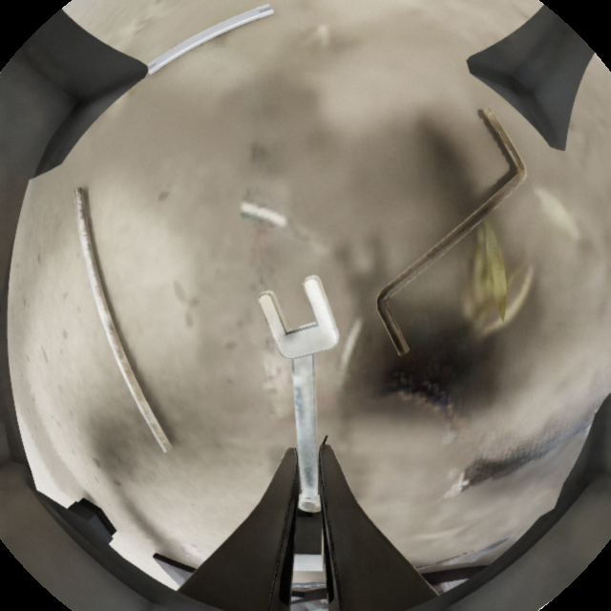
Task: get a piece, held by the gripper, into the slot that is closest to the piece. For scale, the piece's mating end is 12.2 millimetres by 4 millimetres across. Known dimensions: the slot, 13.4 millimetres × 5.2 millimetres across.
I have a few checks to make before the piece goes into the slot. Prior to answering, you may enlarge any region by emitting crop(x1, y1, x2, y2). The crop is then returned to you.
crop(260, 420, 360, 520)
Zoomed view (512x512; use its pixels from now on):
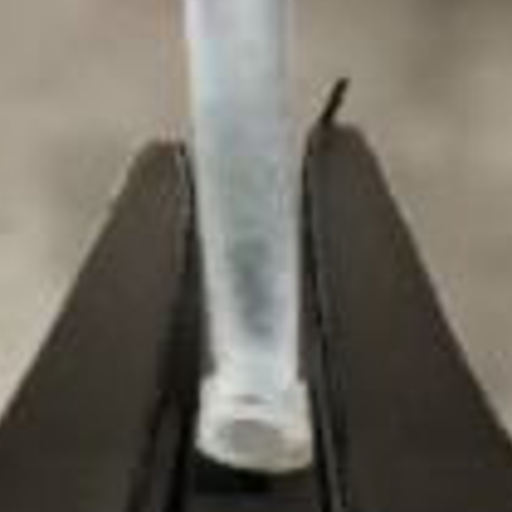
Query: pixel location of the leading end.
(259, 453)
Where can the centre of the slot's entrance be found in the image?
(200, 472)
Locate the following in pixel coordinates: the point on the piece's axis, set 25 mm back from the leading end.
(251, 308)
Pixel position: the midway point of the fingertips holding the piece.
(251, 178)
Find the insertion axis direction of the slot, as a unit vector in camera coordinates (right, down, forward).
[0.07, 0.95, 0.31]
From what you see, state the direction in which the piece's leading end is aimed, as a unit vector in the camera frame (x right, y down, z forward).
[0.04, 0.96, 0.26]
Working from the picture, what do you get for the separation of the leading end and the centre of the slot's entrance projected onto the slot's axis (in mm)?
4
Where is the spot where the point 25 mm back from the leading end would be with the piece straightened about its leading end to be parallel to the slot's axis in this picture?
(241, 321)
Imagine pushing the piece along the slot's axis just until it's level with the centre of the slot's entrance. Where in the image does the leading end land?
(261, 469)
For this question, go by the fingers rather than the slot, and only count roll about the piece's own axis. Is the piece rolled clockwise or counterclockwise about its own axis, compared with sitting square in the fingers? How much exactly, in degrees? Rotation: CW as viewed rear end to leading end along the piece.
8.9° clockwise
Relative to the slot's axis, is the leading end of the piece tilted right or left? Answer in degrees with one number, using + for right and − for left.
-2.2
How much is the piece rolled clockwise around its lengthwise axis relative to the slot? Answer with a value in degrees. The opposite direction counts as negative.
6.9
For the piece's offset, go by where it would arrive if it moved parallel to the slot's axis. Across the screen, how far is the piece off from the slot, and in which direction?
6 mm to the right
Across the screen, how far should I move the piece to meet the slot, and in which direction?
6 mm to the left
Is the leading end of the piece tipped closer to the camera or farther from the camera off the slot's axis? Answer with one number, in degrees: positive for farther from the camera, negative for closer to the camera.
-2.9
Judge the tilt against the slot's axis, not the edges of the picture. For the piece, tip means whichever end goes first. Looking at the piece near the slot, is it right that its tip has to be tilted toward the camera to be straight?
No
